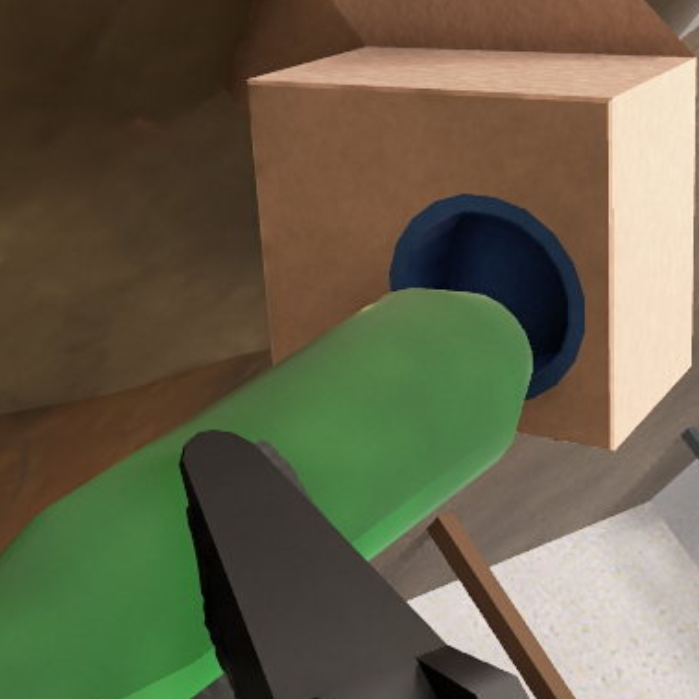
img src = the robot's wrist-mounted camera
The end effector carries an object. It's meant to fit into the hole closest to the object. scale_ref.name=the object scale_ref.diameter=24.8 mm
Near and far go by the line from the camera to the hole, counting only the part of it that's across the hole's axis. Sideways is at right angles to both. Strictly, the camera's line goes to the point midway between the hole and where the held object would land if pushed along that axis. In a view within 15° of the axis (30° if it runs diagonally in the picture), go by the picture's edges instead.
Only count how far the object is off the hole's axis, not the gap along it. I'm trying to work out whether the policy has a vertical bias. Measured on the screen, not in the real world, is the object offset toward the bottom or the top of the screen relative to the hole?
Bottom
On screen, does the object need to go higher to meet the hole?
Yes
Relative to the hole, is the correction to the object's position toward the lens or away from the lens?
Away from the lens
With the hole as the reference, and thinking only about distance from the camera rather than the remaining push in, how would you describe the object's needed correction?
Further from the camera
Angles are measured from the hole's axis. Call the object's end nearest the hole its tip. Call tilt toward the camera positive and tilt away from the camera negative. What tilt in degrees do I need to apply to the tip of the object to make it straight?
-6°
